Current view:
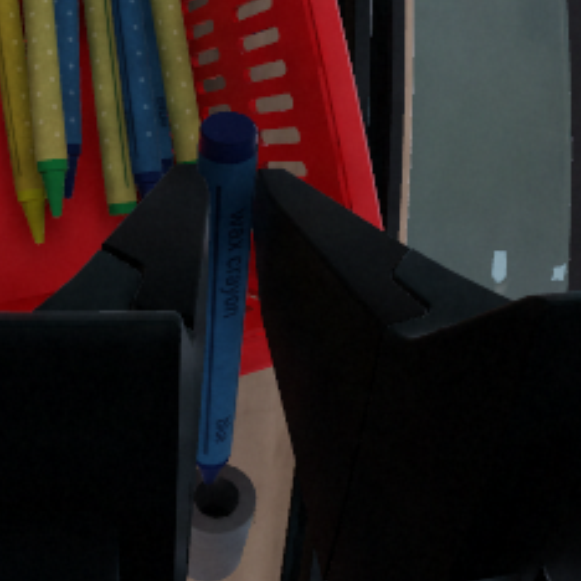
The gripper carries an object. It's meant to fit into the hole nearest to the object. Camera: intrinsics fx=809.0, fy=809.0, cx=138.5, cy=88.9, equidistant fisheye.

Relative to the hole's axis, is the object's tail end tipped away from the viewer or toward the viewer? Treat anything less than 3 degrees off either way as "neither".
Away
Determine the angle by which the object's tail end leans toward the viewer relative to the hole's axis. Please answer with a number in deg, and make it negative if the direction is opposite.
-6
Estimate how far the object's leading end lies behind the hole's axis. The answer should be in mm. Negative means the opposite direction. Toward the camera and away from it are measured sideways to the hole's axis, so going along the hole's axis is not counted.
3
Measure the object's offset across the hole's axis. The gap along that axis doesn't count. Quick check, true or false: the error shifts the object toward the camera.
False
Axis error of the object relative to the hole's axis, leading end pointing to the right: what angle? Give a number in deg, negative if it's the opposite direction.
1
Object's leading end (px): (208, 481)
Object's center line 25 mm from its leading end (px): (213, 418)
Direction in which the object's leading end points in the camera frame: [0.03, 0.83, 0.55]
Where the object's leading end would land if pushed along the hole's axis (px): (208, 484)
